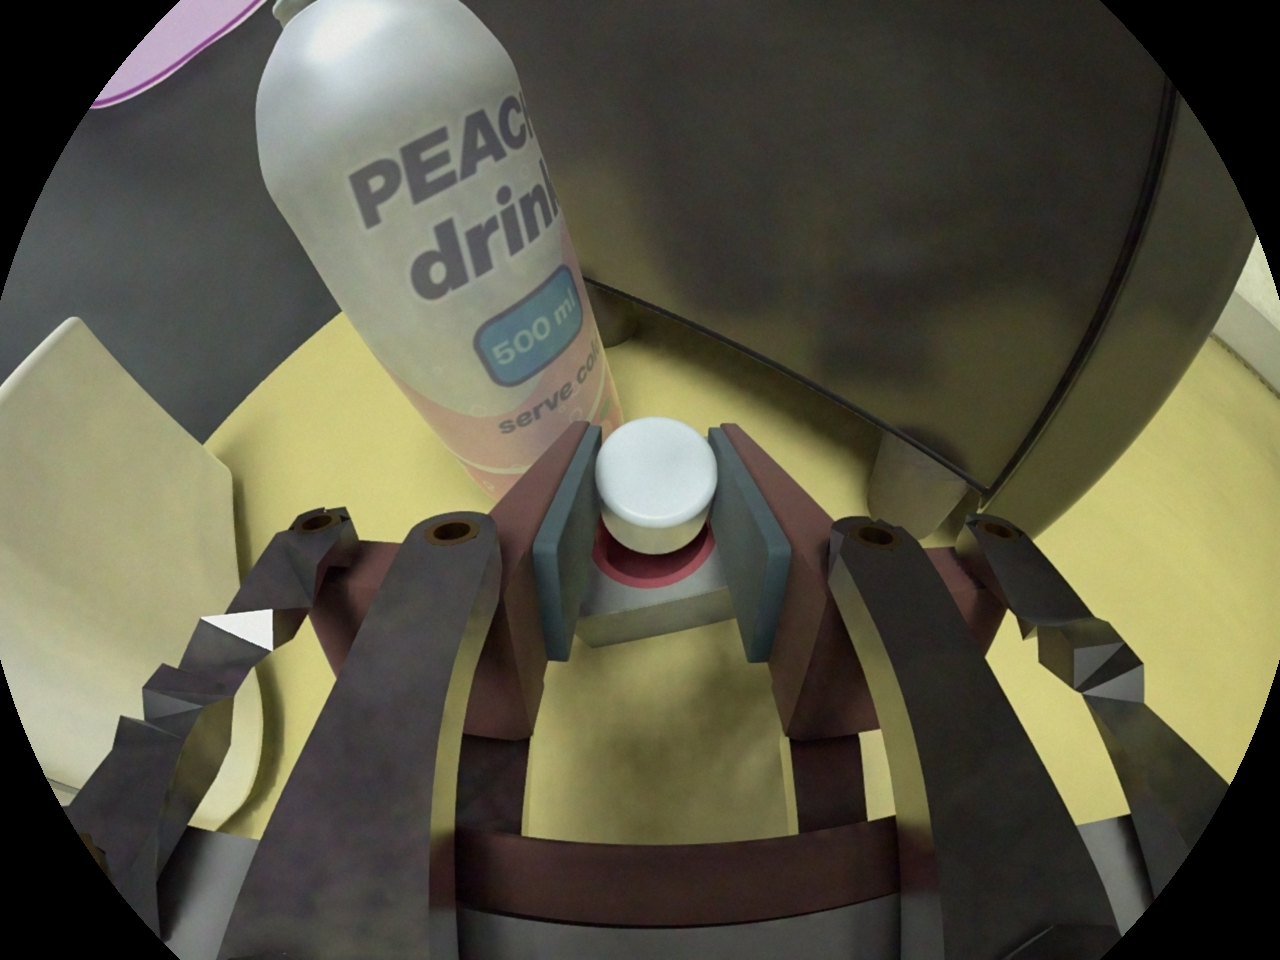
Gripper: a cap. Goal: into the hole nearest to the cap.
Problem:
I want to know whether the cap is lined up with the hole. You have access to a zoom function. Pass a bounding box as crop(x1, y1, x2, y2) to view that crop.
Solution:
crop(570, 390, 840, 660)
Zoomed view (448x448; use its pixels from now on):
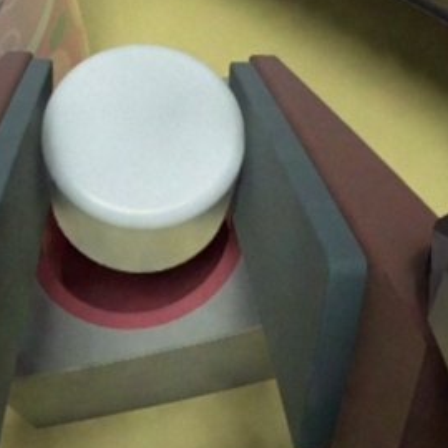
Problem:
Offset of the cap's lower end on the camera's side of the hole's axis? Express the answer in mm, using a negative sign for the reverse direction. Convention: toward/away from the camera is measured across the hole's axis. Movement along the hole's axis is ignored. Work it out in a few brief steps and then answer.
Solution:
Leading end at (139, 186), hole at (135, 224)
Gap along the axis ≈ 11.6 mm
Pushed straight in, it lands at (151, 223)
Its miss has a component of 4.2 px towards the camera
Scale that way ≈ 5.4 px/mm
Offset = 4.2 / 5.4 = 0.8 mm
Answer: +0.8
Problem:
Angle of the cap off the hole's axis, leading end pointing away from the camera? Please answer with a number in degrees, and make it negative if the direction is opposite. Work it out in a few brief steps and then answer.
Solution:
If it were straight, the cap would be seen about 33° from end-on
It's seen about 21° from end-on
Its back end leans 33 - 21 = 12° towards the camera, so its leading end points away from the camera
Answer: +12
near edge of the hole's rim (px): (162, 307)
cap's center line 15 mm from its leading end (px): (142, 143)
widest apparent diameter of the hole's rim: 190 px
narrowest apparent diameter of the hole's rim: 164 px
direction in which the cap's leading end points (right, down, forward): [0.00, 0.41, 0.91]
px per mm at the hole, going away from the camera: 5.4
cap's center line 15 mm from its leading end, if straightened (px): (121, 126)
